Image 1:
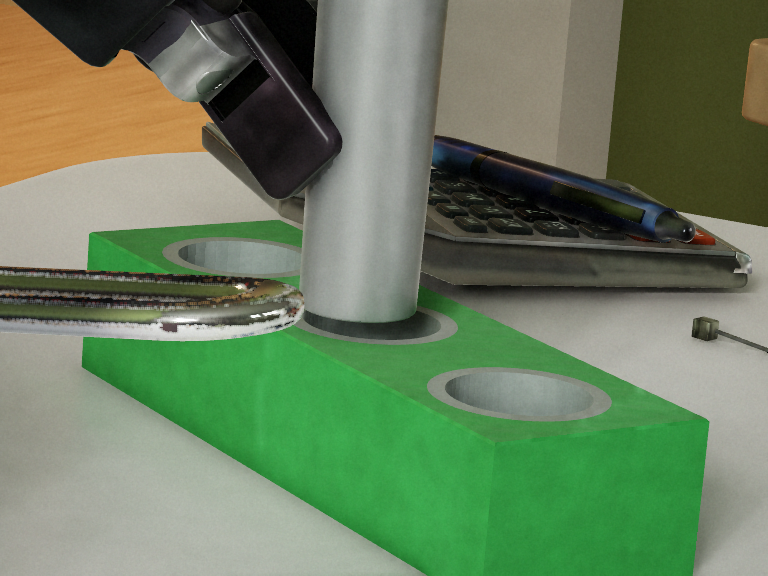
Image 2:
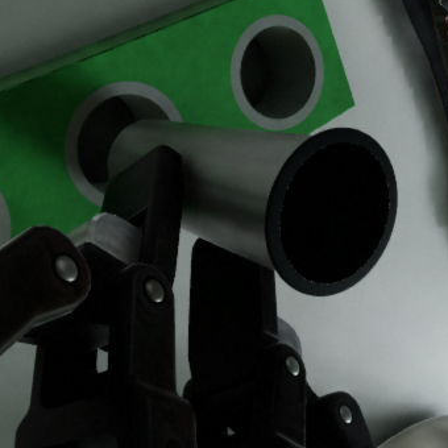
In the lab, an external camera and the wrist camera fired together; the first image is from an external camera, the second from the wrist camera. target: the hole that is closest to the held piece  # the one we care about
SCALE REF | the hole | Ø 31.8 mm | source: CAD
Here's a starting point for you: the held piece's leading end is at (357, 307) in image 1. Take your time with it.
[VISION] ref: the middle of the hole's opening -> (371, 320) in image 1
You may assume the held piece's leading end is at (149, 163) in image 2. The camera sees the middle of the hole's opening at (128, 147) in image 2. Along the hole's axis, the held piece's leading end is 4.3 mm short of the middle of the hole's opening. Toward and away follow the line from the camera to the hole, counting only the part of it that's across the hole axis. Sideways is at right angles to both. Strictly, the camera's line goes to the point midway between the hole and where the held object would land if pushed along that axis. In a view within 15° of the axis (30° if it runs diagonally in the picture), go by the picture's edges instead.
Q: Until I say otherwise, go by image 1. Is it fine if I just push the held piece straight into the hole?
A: Not yet. Move the held piece 3.5 mm right and 5.7 mm to the far side. Then push it straight in.
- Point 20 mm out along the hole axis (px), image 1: (378, 235)
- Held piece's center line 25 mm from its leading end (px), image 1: (366, 200)
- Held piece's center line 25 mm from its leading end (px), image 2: (190, 175)
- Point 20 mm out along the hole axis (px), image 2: (157, 155)
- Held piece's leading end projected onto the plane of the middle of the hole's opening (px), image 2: (143, 161)
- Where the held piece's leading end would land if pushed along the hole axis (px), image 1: (355, 325)
